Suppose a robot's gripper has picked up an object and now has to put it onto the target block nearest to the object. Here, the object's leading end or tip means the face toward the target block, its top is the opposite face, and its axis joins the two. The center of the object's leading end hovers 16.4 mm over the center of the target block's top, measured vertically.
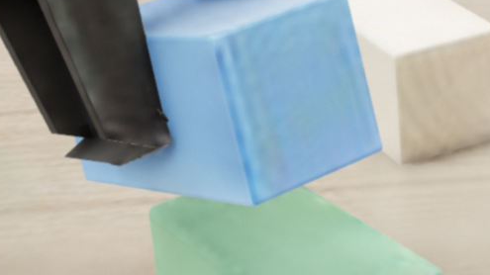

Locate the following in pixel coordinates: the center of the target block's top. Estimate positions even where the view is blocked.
[287, 235]

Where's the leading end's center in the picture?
[226, 166]

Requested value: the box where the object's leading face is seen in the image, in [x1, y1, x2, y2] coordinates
[83, 133, 386, 208]

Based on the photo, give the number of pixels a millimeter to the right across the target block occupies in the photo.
5.4

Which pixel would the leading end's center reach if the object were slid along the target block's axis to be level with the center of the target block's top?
[235, 247]

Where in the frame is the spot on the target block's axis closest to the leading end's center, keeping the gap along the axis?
[280, 155]

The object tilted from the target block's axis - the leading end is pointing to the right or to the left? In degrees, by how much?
Right, 8°

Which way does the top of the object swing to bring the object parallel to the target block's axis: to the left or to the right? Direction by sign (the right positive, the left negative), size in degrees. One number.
8

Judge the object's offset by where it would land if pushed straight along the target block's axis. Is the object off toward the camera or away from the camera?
toward the camera

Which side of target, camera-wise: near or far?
Near.

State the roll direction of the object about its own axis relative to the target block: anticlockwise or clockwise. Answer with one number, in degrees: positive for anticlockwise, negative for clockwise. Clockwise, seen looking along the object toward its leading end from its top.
5

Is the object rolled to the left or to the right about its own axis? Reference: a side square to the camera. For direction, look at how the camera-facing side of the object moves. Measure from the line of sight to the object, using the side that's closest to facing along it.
Right

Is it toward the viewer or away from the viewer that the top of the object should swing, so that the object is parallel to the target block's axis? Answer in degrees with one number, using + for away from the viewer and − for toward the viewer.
-12

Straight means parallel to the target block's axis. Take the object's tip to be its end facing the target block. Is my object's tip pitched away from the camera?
No.
